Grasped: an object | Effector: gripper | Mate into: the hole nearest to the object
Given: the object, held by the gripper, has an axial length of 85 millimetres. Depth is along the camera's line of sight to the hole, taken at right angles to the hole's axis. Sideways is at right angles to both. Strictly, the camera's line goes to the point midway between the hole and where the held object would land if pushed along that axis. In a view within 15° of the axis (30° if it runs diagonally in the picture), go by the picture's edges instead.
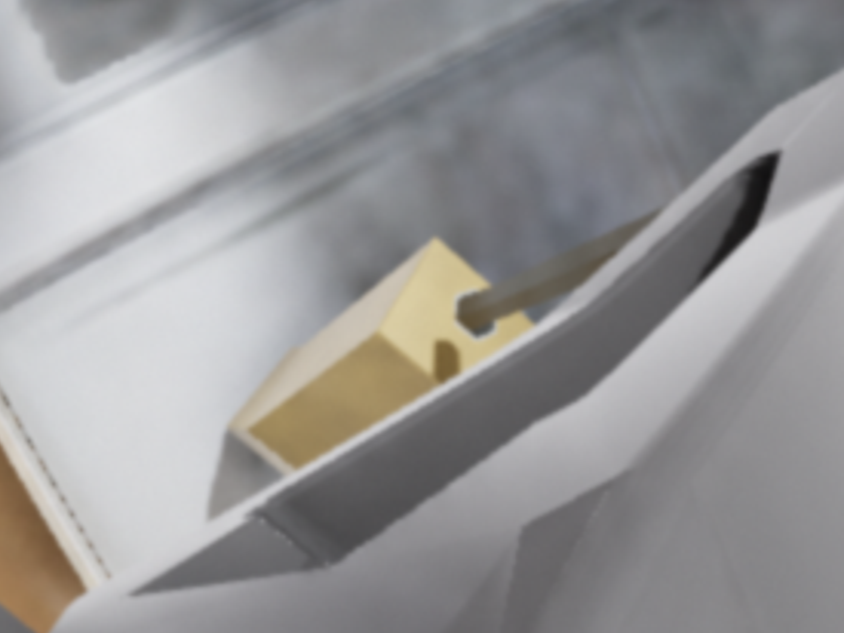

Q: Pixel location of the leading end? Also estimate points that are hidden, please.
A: (470, 313)

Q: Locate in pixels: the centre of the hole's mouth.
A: (475, 314)

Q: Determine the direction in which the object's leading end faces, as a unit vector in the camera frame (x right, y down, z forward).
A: [-0.38, 0.21, 0.90]

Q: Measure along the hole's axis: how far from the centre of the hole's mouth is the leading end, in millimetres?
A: 7.6 mm

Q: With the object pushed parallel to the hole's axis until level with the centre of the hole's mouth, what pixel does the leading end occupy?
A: (441, 333)

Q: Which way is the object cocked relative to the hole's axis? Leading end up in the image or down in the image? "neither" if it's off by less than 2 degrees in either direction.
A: Up

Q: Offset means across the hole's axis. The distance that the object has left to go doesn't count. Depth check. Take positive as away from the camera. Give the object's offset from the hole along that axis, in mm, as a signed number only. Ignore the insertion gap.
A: -8.2

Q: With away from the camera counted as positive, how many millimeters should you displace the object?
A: 8.2 mm

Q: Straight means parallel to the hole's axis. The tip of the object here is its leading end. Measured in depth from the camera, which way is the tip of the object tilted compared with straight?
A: Away from the camera

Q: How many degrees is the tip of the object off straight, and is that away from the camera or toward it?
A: 14°, away from the camera
